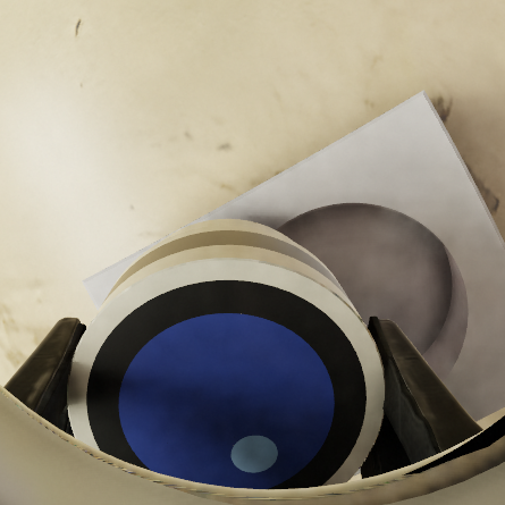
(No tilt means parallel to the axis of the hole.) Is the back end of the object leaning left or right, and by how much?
Right, 13°
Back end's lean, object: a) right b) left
a
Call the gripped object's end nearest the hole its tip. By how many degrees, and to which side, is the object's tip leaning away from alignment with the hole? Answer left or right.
13 degrees, left
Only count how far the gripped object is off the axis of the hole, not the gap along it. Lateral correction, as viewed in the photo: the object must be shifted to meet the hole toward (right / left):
Right
